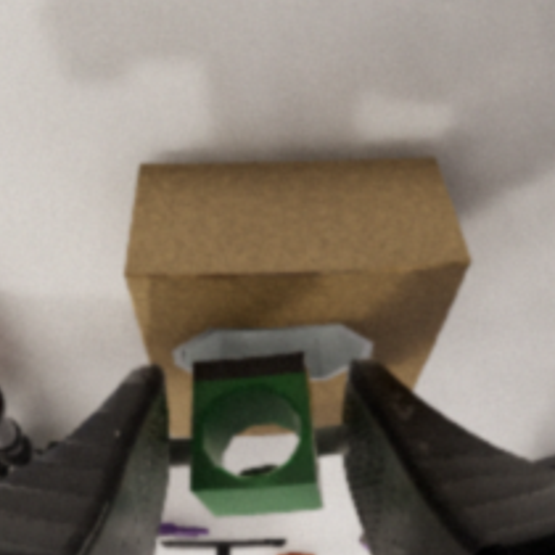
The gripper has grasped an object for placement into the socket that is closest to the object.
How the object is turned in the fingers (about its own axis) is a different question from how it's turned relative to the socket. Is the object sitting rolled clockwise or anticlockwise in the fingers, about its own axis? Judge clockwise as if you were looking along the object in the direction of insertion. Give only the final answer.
Anticlockwise
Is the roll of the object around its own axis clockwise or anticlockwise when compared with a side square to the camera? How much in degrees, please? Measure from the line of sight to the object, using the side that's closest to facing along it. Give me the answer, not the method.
8° anticlockwise
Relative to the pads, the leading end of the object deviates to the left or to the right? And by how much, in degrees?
0°
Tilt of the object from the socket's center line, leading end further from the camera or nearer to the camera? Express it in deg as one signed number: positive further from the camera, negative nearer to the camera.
1
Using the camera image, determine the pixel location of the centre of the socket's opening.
(273, 357)
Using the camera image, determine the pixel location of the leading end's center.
(255, 378)
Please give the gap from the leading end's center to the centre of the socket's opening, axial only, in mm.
3.6
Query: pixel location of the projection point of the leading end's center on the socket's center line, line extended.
(274, 372)
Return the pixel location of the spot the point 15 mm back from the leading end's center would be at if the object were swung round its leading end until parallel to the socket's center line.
(258, 444)
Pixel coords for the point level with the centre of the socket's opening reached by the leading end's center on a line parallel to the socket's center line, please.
(254, 363)
